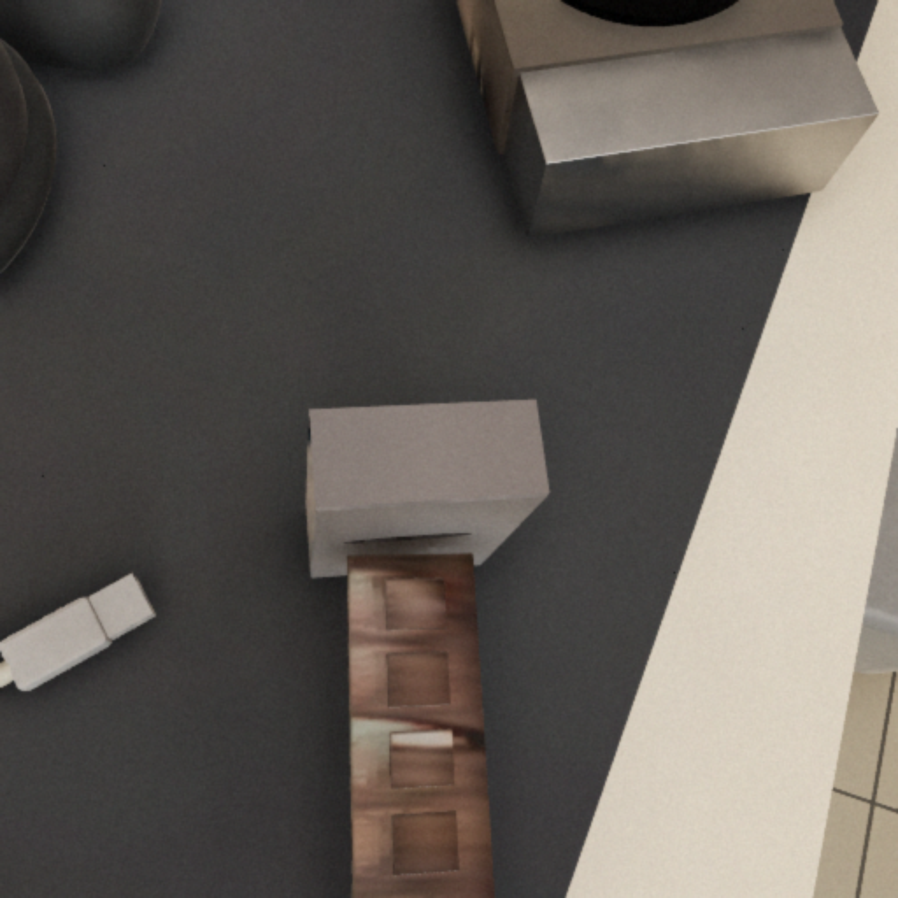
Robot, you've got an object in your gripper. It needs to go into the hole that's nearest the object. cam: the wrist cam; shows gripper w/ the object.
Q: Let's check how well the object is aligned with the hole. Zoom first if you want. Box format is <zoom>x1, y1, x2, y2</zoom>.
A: <zoom>220, 428, 690, 898</zoom>
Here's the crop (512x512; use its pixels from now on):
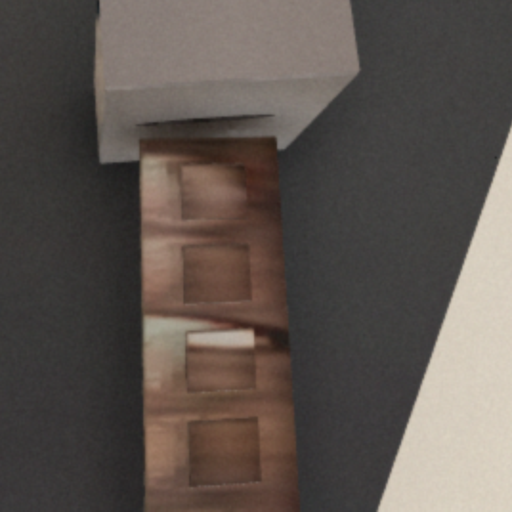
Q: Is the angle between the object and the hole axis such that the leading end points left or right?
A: Right
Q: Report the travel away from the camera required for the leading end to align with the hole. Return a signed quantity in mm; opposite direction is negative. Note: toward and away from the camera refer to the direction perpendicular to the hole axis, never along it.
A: 0.3
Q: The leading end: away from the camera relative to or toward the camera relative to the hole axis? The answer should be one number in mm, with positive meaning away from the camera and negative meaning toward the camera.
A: -0.3
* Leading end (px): (208, 137)
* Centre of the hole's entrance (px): (206, 120)
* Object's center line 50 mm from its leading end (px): (218, 400)
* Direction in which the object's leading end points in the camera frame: [-0.05, -0.94, 0.33]
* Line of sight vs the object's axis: 77 deg
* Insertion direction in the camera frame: [-0.11, -0.95, 0.30]
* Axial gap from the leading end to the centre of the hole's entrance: 3.8 mm
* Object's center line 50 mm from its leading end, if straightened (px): (233, 399)
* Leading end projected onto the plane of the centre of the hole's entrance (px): (206, 119)
